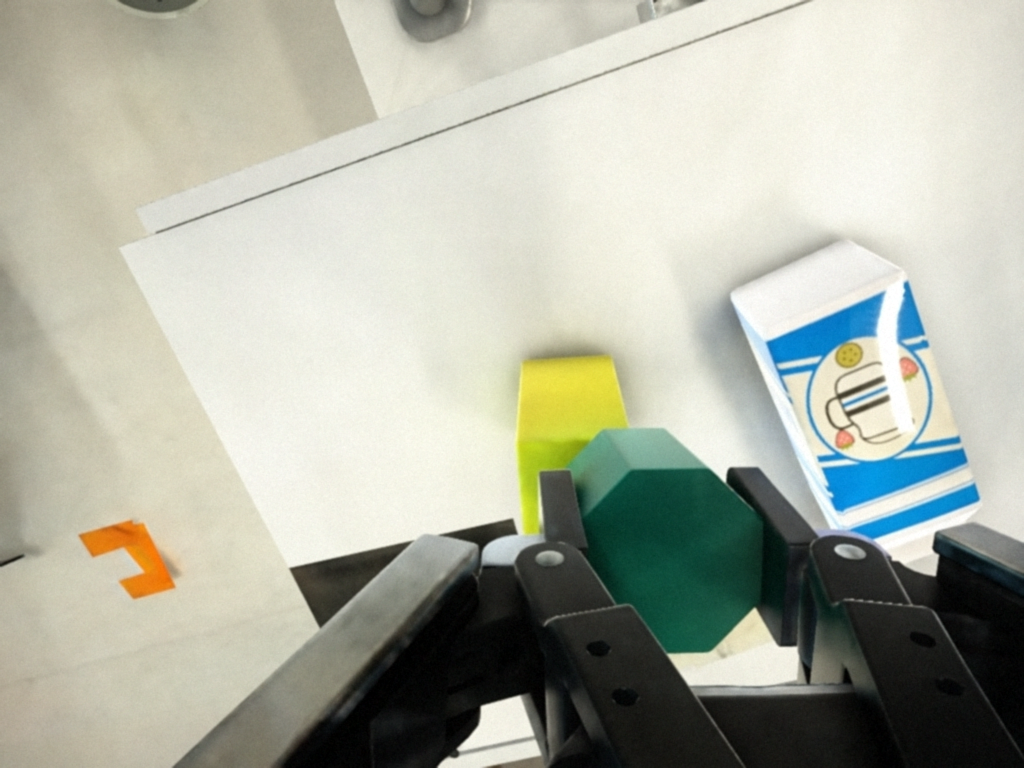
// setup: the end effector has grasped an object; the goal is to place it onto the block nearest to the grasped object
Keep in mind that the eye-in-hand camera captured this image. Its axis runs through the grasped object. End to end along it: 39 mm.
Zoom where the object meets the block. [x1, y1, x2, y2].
[410, 368, 810, 768]
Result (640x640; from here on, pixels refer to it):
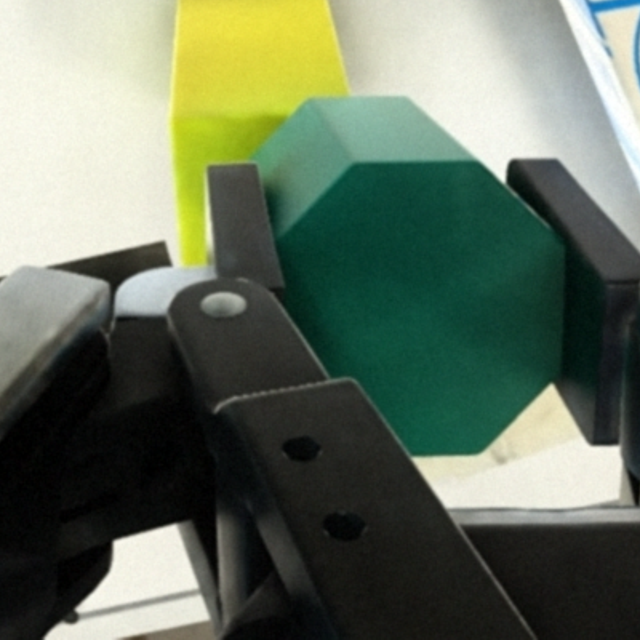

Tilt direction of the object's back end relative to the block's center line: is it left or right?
right

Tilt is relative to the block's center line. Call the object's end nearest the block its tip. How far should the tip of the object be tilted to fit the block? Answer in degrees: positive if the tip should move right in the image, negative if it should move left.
+6°

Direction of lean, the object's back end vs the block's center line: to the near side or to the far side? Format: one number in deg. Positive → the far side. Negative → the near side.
-14

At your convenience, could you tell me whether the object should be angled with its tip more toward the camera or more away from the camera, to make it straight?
Toward
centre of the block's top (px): (265, 195)
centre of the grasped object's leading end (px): (359, 215)
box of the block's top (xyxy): [167, 110, 359, 275]
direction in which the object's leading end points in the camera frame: [-0.02, -0.14, 0.99]
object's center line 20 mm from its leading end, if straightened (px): (375, 292)
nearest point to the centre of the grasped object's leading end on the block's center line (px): (268, 225)
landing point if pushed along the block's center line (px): (352, 186)
